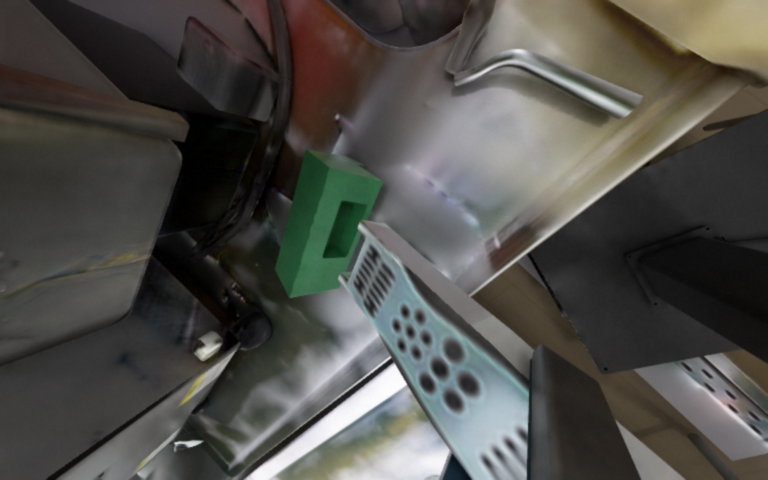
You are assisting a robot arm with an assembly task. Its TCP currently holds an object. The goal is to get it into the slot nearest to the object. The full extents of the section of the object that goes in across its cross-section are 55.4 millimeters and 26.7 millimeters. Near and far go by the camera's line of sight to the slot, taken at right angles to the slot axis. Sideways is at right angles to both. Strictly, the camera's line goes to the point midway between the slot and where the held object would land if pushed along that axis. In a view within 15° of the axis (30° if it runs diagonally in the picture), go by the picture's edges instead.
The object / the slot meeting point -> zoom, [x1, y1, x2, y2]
[240, 130, 570, 460]
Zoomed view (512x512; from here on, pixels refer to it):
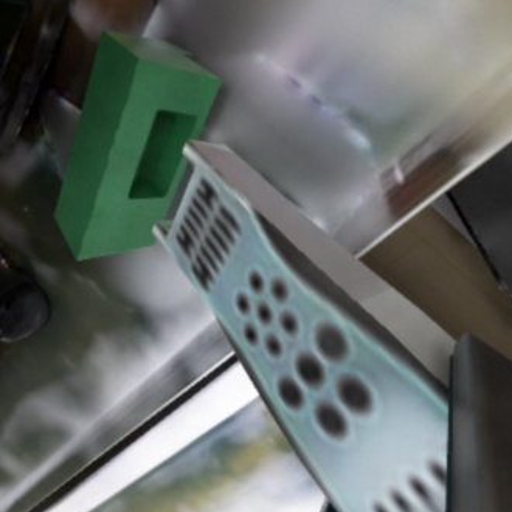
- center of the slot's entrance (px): (162, 158)
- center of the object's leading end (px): (187, 188)
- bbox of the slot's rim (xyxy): [125, 109, 198, 200]
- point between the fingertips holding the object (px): (422, 450)
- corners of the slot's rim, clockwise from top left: (157, 109), (198, 115), (165, 197), (125, 200)
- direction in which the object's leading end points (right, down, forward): [-0.57, -0.53, 0.63]
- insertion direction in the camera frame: [-0.60, -0.55, 0.58]
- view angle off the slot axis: 46°
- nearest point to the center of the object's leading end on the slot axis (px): (188, 185)
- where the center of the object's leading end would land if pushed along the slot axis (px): (160, 160)
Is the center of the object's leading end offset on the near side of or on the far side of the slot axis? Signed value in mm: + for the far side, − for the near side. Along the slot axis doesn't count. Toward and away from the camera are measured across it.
1.0
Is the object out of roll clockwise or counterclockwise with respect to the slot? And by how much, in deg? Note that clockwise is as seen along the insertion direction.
0°
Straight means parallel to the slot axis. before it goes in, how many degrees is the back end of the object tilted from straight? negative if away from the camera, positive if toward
+3°
